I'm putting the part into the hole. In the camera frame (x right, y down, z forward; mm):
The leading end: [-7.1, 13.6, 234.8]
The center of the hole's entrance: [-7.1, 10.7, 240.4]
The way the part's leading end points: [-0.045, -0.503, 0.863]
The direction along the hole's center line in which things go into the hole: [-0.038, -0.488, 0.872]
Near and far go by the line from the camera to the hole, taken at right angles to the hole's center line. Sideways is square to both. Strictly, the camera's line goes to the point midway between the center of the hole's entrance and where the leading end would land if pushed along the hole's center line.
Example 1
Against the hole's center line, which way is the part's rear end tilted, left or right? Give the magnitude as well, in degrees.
0°

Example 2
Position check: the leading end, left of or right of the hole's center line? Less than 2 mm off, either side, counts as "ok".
ok

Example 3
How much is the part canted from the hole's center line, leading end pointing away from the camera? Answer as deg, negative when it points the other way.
-1

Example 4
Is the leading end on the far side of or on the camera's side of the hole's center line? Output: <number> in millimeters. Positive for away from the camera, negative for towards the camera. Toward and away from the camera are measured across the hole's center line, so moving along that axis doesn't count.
-0.1
